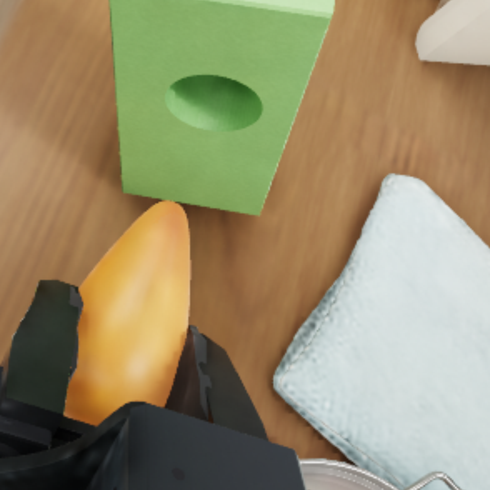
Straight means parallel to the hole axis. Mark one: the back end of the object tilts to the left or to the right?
left
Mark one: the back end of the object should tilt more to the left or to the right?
right
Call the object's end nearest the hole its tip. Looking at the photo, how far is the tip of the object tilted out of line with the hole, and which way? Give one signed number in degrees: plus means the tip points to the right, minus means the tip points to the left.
9.9°
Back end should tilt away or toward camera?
toward
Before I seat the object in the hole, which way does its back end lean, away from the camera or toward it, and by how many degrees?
Away from the camera, by 11.0 degrees.
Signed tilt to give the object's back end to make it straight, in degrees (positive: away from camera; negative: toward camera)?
-11.0°
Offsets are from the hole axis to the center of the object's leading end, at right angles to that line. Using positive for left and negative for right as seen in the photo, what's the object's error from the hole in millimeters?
+5.2 mm
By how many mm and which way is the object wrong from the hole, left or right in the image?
5.2 mm left
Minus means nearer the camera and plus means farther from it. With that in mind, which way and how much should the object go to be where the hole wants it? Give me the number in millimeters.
-8.0 mm
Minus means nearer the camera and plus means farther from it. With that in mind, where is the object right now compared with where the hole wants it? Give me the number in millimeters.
+8.0 mm
